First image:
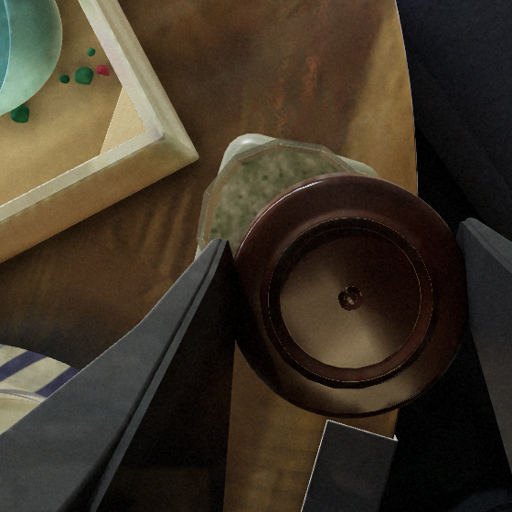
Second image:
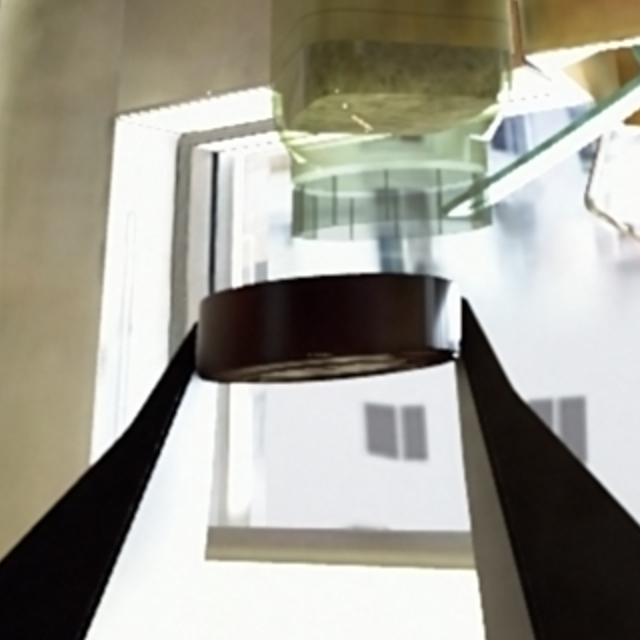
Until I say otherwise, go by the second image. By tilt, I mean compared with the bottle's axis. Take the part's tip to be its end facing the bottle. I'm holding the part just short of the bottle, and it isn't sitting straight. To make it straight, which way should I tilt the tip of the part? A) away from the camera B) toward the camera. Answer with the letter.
B
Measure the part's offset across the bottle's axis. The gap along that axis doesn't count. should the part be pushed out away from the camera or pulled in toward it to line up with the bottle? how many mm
pushed out away from the camera, 11.7 mm
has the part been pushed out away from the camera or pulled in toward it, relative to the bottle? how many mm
pulled in toward the camera, 11.7 mm
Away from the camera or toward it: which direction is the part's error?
Toward the camera.
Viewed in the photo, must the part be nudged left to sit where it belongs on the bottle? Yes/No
No
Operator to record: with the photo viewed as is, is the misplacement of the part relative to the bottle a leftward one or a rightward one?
Leftward
